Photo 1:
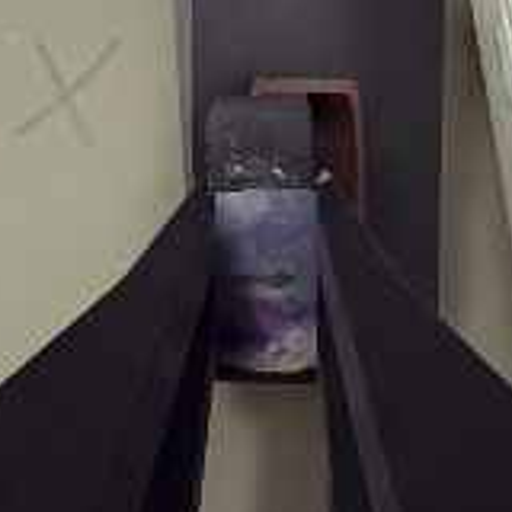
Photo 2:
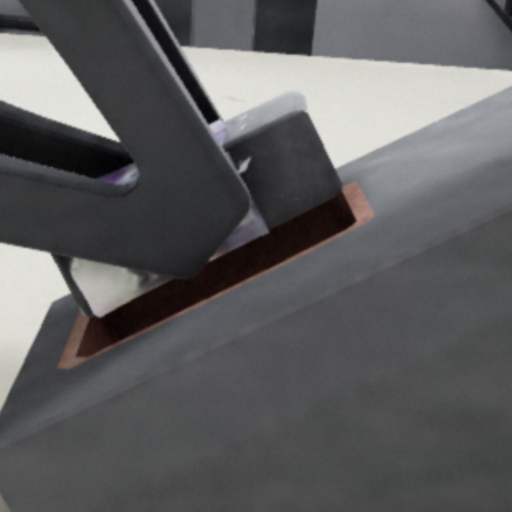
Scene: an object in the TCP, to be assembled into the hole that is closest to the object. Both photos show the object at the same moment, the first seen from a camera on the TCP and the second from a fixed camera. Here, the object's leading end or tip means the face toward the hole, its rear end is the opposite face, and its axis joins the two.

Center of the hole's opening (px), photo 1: [308, 213]
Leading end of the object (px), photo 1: [268, 212]
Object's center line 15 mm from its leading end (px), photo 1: [266, 247]
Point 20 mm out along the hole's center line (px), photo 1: [313, 261]
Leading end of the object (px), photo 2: [216, 239]
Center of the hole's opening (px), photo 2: [216, 269]
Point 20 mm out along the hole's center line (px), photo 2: [152, 145]
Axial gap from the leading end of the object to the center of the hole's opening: 2 mm
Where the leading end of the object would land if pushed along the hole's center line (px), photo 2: [221, 249]
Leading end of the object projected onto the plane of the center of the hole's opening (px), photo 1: [268, 209]
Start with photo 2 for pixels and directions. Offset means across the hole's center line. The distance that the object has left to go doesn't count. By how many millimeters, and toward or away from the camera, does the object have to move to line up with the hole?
7 mm toward the camera.
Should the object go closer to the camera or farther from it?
Closer
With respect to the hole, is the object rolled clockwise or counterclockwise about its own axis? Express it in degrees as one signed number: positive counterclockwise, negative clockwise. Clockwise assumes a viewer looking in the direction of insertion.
+1
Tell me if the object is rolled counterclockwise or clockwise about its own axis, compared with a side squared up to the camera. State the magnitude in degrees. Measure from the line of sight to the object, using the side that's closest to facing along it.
Clockwise, 8 degrees
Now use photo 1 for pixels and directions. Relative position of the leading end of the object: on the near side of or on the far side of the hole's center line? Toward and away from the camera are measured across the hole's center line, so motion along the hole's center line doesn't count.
Near side
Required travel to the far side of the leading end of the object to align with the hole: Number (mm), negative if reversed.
+1
